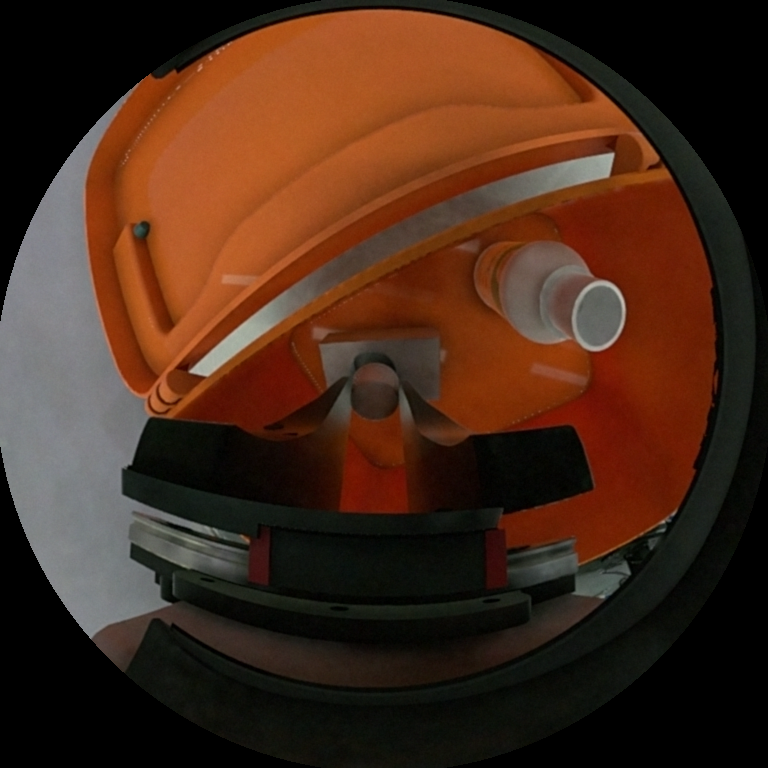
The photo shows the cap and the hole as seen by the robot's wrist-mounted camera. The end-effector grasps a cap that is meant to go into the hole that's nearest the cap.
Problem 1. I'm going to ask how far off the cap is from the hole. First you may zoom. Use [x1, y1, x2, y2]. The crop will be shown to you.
[320, 340, 420, 440]
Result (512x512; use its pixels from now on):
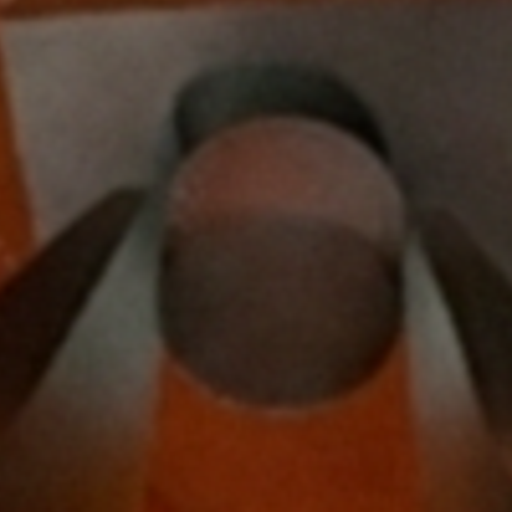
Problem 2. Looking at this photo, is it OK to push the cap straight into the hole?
No. Tilt the cap's back end 6° left, pivoting on its leading end. Move the cap 3.7 mm left and 4.1 mm closer to the camera. Then guide it straight in.
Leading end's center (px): (284, 223)
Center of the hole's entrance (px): (270, 166)
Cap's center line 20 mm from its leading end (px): (277, 316)
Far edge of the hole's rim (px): (239, 265)
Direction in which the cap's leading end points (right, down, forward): [0.01, -0.49, 0.87]
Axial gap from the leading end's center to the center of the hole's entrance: 5.1 mm
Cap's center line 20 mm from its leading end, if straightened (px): (258, 313)
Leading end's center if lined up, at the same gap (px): (263, 185)
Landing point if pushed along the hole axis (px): (290, 204)
